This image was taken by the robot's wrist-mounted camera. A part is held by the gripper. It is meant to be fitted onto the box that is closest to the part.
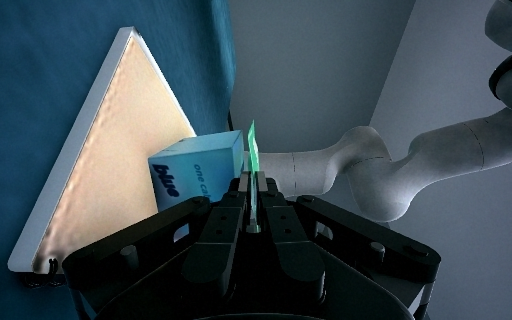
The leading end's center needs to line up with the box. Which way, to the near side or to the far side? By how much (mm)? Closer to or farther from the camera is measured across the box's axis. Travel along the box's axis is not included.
Unclear from this view: somewhere between 22 mm to the near side and 8 mm to the far side. I'd look again from closer, or from another side.
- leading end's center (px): [249, 175]
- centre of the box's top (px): [241, 175]
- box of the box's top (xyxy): [231, 129, 248, 234]
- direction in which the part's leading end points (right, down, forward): [-1.00, 0.06, 0.05]
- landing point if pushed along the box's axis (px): [241, 175]
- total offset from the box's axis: 1 mm
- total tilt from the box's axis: 1°
